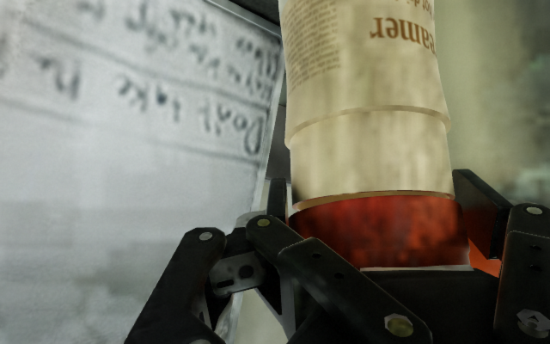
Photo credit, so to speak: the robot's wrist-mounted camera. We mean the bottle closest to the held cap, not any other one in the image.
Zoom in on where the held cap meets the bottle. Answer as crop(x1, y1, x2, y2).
crop(230, 34, 540, 344)
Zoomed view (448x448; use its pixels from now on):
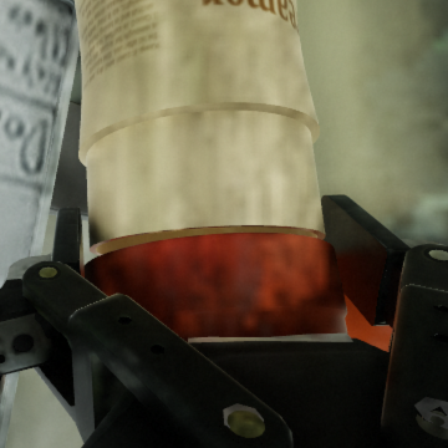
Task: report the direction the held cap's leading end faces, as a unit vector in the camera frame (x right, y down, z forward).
[-0.03, -0.94, 0.33]
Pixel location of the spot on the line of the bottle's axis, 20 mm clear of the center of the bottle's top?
(205, 314)
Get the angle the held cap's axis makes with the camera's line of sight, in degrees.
79°
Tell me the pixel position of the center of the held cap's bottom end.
(201, 264)
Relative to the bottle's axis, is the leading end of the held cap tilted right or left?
Left
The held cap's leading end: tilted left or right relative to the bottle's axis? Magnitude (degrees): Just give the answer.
Left, 2°
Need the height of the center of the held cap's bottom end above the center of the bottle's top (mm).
4.8 mm
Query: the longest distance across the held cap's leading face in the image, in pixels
253 px
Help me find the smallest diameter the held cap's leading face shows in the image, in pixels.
49 px
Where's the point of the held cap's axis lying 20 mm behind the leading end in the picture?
(209, 330)
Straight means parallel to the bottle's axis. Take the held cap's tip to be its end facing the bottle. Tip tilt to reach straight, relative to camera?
5° toward the camera.
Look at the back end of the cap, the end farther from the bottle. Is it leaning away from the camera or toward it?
Toward it
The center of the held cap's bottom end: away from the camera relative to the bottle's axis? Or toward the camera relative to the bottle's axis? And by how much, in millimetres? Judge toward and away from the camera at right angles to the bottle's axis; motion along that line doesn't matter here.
Unclear from this view: somewhere between 1.0 mm away and 13.0 mm away. A closer look or another angle would help.
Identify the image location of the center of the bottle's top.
(199, 246)
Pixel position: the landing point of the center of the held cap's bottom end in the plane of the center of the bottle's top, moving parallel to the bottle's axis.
(200, 248)
